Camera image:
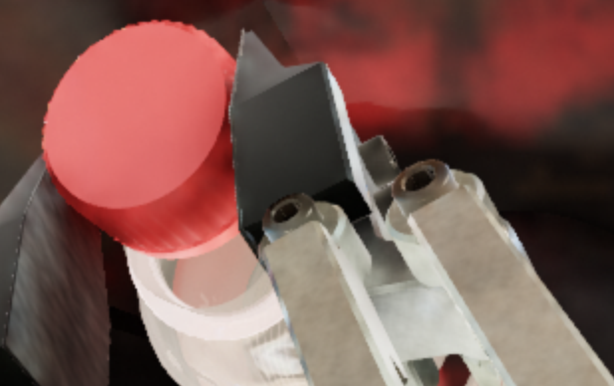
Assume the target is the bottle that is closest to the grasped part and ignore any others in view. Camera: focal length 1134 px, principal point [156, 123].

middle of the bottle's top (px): [220, 237]
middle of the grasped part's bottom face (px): [183, 160]
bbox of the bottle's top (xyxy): [126, 140, 319, 339]
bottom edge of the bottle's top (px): [221, 340]
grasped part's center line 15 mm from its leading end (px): [140, 120]
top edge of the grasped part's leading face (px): [188, 68]
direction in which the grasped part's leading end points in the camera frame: [0.42, 0.39, 0.82]
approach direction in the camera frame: [0.34, 0.27, 0.90]
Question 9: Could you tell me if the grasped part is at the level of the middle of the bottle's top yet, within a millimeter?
no
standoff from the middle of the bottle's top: 17.6 mm
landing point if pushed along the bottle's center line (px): [218, 186]
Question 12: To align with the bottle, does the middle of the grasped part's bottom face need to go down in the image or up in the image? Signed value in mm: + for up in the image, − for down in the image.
-8.4
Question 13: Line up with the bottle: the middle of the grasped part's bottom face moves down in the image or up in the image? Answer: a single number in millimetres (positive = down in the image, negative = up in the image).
8.4
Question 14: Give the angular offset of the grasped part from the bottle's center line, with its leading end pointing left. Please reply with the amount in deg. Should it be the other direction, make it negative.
-5.2
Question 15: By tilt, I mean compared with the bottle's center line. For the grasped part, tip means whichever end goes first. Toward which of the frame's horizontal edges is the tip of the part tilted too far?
Toward the bottom edge
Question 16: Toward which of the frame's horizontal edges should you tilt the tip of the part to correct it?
Toward the top edge
